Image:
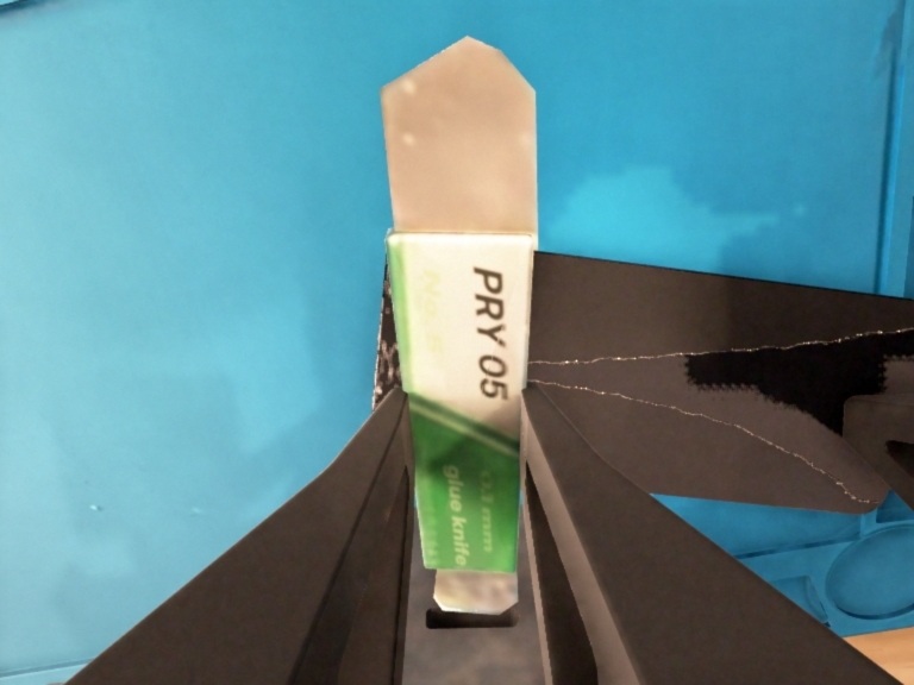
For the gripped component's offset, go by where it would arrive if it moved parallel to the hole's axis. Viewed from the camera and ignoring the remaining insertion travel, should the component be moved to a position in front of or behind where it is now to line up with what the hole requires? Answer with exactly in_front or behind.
behind

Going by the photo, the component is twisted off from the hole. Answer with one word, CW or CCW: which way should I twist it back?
CCW

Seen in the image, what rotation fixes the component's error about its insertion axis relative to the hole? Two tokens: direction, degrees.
anticlockwise 3

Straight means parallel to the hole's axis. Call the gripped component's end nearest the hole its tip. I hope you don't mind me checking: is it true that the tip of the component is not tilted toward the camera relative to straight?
Yes
